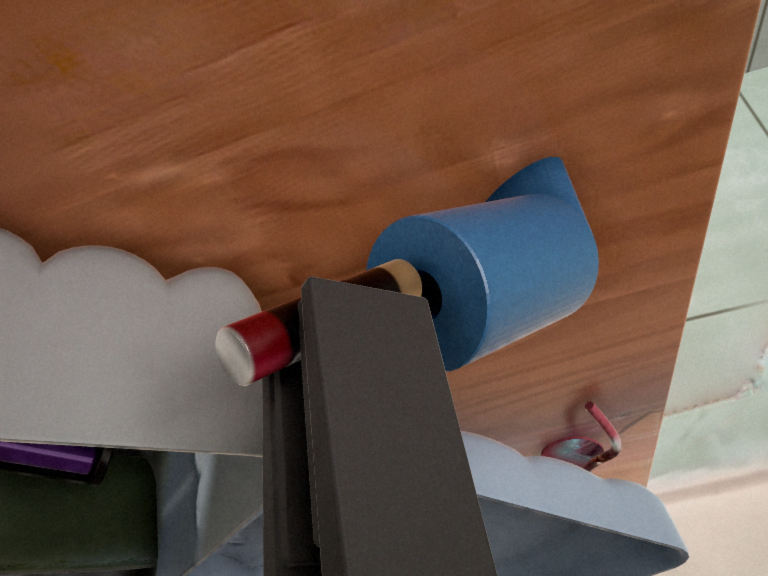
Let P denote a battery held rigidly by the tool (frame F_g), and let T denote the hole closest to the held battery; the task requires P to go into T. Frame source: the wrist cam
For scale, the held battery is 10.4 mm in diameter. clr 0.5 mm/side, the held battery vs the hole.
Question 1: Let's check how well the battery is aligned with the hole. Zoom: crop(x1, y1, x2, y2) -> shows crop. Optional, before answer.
crop(340, 170, 480, 310)
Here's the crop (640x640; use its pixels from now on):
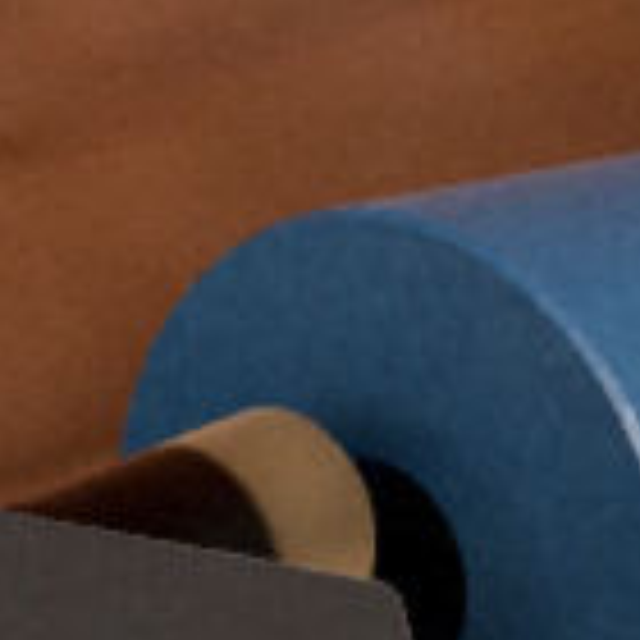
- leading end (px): (314, 505)
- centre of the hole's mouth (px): (371, 575)
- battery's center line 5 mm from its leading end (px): (242, 536)
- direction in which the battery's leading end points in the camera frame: [0.67, -0.29, 0.68]
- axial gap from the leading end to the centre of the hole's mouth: 3 mm
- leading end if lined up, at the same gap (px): (329, 589)
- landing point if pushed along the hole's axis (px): (356, 492)

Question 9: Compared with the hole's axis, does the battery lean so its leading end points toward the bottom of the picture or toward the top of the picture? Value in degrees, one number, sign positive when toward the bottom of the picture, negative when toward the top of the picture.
-5.2

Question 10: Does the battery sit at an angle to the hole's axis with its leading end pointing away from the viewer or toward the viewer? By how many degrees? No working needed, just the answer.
1.6° toward
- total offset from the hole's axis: 4 mm
